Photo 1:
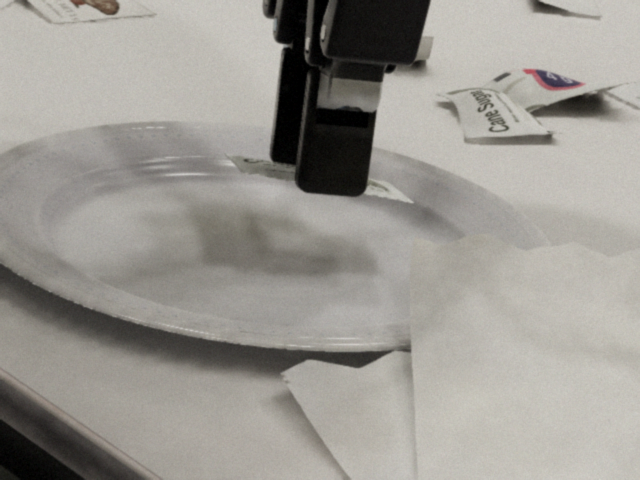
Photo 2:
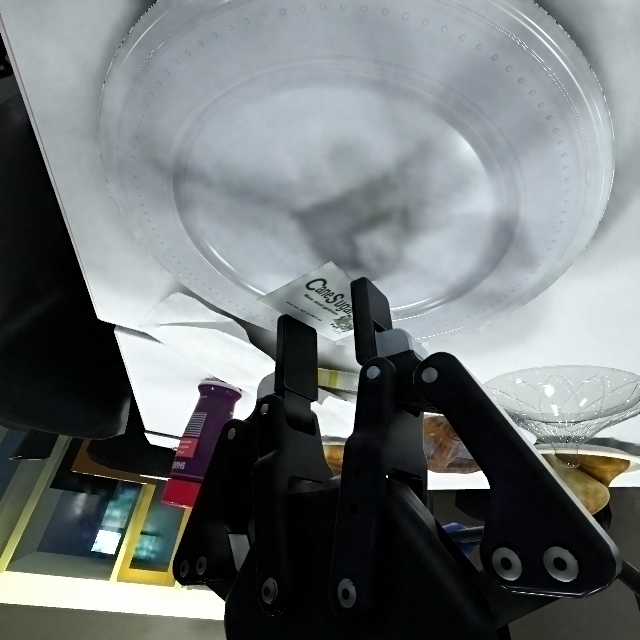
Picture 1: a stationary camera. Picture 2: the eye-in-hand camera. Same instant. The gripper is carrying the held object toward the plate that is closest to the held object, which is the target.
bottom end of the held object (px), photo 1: [317, 179]
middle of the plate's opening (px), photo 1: [262, 221]
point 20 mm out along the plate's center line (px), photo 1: [270, 162]
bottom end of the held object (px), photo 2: [331, 307]
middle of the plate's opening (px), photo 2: [336, 251]
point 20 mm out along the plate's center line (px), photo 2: [330, 289]
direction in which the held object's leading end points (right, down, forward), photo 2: [-0.09, -0.86, 0.50]
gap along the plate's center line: 18.7 mm
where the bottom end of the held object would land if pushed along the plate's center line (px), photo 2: [336, 274]
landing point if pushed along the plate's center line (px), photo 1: [309, 234]
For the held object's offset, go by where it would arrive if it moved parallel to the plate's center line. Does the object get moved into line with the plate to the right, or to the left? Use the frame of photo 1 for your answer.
left
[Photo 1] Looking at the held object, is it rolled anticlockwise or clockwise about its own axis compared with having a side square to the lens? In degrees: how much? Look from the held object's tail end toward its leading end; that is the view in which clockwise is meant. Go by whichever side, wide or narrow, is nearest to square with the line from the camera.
14.1° anticlockwise
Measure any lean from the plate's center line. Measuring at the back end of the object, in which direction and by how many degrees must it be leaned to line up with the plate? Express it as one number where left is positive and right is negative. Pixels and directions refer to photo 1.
+4.4°
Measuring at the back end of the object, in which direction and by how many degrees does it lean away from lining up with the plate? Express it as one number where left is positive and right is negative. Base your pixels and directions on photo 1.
-4.4°
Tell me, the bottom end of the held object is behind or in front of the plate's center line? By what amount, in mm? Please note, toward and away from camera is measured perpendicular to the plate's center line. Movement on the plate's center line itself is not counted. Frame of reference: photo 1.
6.1 mm in front
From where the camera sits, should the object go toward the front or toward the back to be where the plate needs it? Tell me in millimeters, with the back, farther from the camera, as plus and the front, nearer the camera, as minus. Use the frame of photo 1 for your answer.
+6.1 mm
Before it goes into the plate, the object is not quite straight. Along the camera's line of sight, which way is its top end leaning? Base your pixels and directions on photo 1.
Away from the camera
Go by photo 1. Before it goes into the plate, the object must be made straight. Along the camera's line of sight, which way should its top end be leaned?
Toward the camera
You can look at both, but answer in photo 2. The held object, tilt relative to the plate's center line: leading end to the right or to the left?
left
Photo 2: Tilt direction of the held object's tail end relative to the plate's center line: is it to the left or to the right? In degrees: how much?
13.0° right
